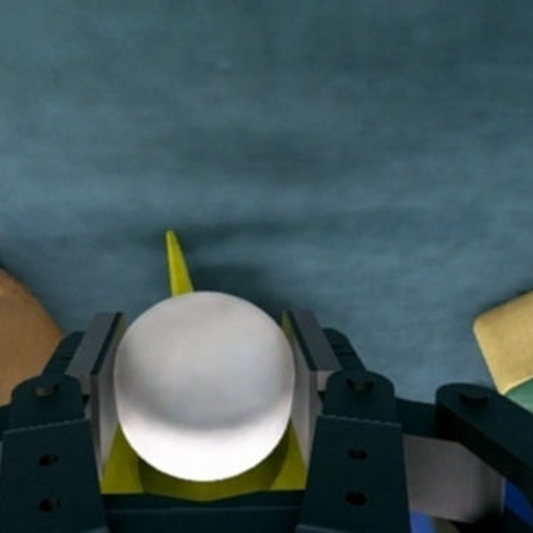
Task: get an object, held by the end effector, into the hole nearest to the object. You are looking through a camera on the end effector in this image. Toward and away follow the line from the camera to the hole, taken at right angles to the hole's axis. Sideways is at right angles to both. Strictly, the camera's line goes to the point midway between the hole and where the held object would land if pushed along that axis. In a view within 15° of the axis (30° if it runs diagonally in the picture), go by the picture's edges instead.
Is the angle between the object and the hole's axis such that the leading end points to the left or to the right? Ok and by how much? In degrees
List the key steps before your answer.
Leading end at [204, 393]
10 mm back along its center line: [204, 368]
If it were straight, that would be at [194, 372]
The difference has a component of 10.8 px to the right
At about 4.47 px/mm, that's 10.8 / 4.47 = 2.4 mm
Its back end leans asin(2.4 / 10) = 14° that way, so its leading end points to the left
Answer: left, 14°
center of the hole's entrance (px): [207, 432]
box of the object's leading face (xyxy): [117, 323, 290, 481]
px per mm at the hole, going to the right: 4.0
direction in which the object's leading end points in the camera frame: [-0.02, 0.78, 0.62]
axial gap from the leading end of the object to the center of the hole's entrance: 15.5 mm
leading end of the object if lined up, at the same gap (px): [192, 403]
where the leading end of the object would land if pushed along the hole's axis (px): [218, 422]
